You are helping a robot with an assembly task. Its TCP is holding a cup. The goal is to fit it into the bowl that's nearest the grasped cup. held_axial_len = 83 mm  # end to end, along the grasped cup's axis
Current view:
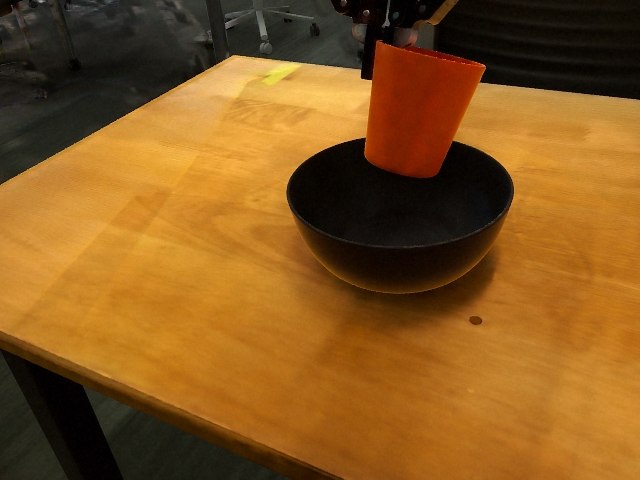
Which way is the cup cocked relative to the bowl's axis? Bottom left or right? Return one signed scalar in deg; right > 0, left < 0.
-15
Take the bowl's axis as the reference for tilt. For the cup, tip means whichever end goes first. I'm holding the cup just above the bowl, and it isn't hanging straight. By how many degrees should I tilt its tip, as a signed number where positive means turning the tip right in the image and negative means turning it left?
15°
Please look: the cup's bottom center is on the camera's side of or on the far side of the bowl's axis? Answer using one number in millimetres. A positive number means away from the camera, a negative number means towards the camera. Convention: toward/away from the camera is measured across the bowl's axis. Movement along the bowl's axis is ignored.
-1
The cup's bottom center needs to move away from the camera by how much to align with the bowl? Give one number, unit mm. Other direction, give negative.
1
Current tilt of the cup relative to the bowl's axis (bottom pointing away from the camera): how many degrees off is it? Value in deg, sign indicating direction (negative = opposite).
-14
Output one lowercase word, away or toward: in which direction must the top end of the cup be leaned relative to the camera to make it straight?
toward
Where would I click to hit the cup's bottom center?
(400, 166)
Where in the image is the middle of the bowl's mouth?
(397, 182)
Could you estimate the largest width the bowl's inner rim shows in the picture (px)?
222 px
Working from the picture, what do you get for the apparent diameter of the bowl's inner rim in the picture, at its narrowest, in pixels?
110 px
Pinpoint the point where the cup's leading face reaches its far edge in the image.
(397, 157)
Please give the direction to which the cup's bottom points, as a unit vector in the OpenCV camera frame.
[-0.21, 0.90, 0.37]
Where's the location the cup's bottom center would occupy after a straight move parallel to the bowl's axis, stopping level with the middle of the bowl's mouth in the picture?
(400, 182)
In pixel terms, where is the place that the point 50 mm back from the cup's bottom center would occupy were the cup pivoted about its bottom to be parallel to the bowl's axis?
(400, 103)
